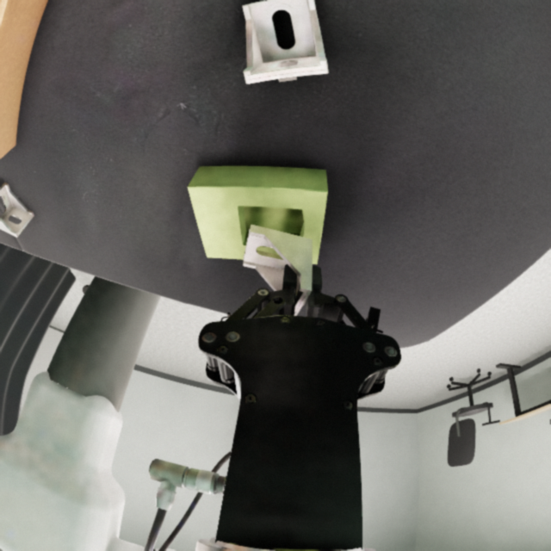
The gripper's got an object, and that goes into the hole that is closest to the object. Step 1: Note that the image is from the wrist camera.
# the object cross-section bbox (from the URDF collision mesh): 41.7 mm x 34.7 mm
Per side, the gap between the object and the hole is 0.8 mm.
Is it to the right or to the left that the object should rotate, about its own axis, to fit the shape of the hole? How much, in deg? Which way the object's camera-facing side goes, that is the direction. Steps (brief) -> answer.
Across its leading end, its midline runs from (250, 241) to (303, 252)
Matched to the hole, that would run from (250, 245) to (304, 248)
So it's rolled about 13° to the right
So: left, 13°

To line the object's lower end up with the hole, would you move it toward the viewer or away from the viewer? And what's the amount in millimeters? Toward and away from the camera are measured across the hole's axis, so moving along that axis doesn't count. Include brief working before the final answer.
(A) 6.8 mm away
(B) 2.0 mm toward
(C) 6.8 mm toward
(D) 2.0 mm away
Leading end at (277, 246), hole at (271, 228)
Gap along the axis ≈ 9.6 mm
Pushed straight in, it lands at (278, 236)
Its miss has a component of 7.3 px away from the viewer
Scale that way ≈ 1.07 px/mm
Offset = 7.3 / 1.07 = 6.8 mm
So: C

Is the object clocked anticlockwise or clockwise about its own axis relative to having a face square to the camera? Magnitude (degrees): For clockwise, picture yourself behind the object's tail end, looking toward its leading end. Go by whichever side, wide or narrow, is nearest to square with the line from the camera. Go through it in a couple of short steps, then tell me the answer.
Across its leading end, its midline runs from (250, 241) to (303, 252)
Square to the camera, that would run from (250, 243) to (304, 250)
So it's rolled about 8° clockwise
So: clockwise, 8°

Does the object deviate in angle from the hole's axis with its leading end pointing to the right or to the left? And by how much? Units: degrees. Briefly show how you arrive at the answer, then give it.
Leading end at (277, 246)
30 mm back along its center line: (272, 283)
If it were straight, that would be at (272, 283)
The difference has a component of 0.0 px to the right
At about 1.68 px/mm, that's 0.0 / 1.68 = 0.0 mm
Its tail end leans asin(0.0 / 30) = 0° that way
So: 0°

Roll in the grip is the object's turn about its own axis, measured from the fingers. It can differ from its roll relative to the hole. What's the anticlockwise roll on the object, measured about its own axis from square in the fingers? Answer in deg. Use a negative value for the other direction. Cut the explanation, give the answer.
-12
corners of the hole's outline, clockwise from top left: (237, 205), (305, 209), (302, 249), (242, 245)
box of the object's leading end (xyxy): [249, 237, 305, 256]
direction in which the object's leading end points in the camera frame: [0.10, -0.80, 0.59]
